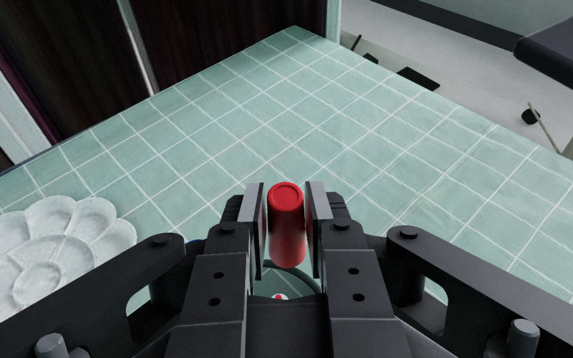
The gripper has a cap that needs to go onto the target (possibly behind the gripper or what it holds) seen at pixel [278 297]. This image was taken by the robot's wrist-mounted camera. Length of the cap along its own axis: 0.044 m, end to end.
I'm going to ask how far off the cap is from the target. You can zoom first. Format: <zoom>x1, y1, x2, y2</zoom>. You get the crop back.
<zoom>230, 200, 350, 320</zoom>
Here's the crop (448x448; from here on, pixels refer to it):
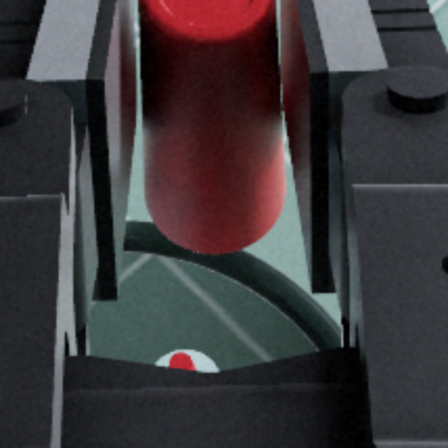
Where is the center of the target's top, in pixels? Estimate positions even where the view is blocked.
(180, 363)
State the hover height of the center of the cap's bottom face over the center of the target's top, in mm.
24
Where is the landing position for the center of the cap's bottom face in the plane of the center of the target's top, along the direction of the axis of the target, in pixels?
(223, 280)
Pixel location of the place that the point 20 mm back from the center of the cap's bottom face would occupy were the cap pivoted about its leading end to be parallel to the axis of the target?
(206, 95)
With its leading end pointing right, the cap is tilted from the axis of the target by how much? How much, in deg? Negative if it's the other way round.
-1
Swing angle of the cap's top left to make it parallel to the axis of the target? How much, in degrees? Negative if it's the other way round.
1
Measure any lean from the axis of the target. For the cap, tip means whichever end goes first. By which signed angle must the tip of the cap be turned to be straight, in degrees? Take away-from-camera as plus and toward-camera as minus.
-4°
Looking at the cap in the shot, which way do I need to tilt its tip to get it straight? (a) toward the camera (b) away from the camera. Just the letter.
a
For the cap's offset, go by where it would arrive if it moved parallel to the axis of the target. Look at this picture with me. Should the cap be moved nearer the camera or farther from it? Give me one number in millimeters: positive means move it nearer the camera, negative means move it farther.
+11 mm
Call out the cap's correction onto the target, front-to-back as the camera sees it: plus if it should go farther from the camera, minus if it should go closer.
-11 mm
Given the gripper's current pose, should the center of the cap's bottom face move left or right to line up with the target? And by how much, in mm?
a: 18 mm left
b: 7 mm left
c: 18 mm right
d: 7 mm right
b
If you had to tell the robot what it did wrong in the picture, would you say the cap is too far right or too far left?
I'd say it's too far right.
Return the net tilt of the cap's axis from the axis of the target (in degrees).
4
